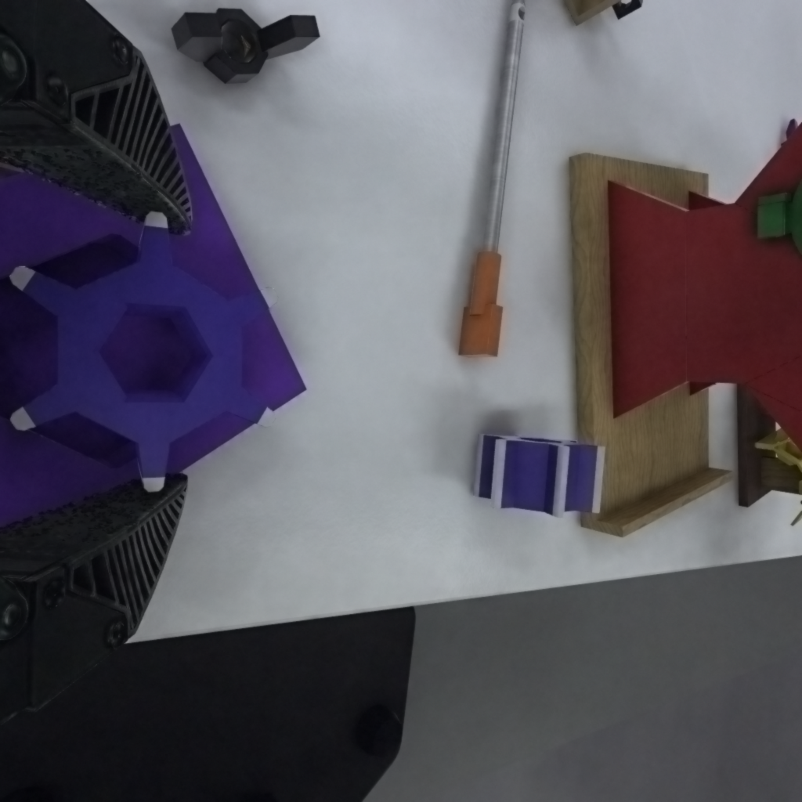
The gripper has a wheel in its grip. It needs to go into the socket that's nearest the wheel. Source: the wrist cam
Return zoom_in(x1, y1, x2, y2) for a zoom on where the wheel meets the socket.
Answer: zoom_in(0, 170, 400, 570)
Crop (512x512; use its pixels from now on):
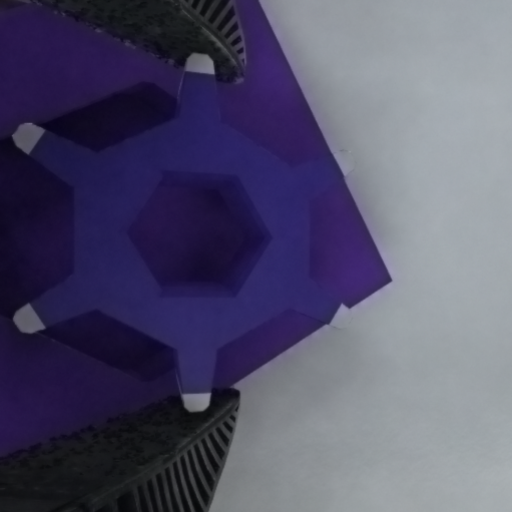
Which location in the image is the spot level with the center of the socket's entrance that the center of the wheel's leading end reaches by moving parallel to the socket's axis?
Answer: (170, 234)
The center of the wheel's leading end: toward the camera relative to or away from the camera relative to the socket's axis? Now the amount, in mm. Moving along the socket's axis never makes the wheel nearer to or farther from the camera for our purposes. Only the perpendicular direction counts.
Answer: Away, 5.6 mm
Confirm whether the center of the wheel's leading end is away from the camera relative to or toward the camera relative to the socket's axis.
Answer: Away
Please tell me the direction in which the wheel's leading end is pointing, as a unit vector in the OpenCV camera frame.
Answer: [-0.42, -0.07, 0.90]
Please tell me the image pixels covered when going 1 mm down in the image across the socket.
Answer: 4.0
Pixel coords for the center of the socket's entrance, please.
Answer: (147, 233)
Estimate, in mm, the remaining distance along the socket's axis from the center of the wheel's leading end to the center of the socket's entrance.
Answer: Hard to tell from nearly end-on: probably 0 to 17 mm. A side view would settle it.
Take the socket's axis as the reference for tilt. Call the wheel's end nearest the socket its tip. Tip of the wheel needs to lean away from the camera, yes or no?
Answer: No
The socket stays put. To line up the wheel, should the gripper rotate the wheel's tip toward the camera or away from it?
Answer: Rotate the tip 14° toward the camera.
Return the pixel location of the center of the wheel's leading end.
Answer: (188, 234)
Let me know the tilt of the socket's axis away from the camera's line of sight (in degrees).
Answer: 15°
